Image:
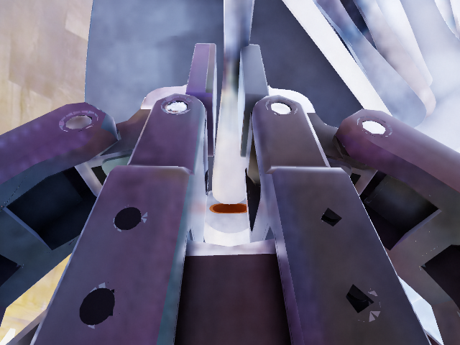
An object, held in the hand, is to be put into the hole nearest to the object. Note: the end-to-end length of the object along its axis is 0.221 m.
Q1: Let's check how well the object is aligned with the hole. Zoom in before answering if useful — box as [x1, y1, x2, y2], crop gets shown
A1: [160, 100, 320, 260]
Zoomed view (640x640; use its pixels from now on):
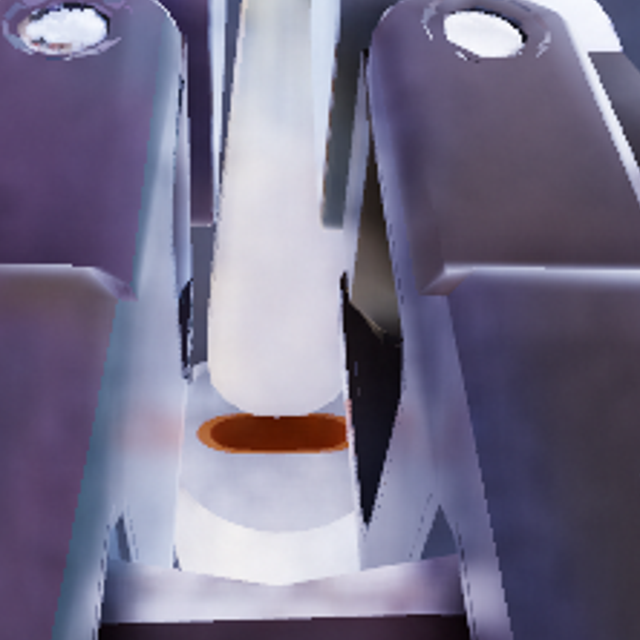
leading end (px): (278, 412)
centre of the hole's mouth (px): (280, 432)
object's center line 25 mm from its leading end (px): (283, 299)
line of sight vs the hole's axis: 36.3°
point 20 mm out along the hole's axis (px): (283, 351)
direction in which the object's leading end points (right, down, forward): [-0.03, 0.70, 0.71]
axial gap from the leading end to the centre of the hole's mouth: 8 mm
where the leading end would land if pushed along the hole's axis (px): (277, 442)
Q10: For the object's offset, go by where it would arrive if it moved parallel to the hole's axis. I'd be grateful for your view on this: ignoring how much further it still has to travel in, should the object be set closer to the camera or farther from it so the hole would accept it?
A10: farther
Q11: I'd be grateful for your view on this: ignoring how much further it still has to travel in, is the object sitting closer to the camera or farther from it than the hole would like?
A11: closer
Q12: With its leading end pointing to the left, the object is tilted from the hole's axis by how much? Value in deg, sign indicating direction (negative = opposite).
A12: 0.2
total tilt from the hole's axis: 0.3°
